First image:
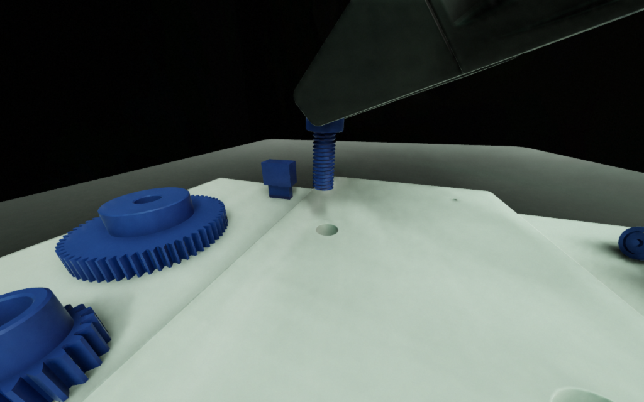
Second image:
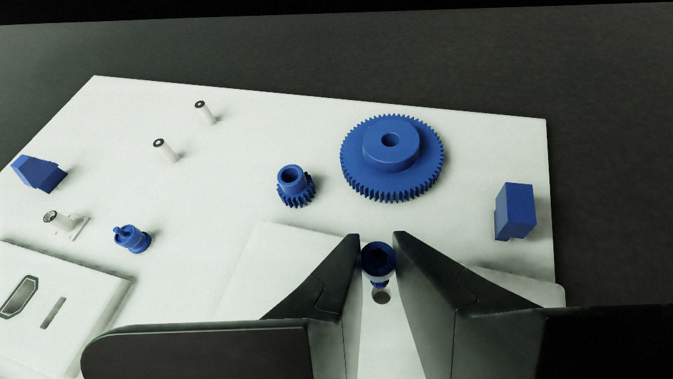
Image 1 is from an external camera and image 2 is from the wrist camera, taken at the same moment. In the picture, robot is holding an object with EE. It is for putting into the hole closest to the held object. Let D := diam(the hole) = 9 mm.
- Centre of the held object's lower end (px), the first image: (322, 187)
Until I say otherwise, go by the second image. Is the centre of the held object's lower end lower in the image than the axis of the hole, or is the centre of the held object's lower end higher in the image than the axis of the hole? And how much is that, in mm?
Higher, 2 mm
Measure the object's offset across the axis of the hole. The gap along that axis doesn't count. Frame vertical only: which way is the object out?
Toward the top
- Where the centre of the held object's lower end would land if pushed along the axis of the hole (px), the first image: (322, 229)
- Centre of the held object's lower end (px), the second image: (379, 278)
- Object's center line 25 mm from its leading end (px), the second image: (377, 260)
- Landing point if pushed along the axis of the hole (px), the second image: (380, 290)
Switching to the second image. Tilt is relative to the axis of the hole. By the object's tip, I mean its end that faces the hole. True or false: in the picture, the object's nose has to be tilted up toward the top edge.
False
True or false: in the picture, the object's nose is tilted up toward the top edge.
True
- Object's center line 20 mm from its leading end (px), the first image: (324, 130)
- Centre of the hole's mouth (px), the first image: (326, 229)
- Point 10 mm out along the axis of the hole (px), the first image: (327, 207)
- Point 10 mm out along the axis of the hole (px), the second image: (381, 288)
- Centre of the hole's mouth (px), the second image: (381, 293)
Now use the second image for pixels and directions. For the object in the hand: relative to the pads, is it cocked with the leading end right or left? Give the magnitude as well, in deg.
Right, 4°
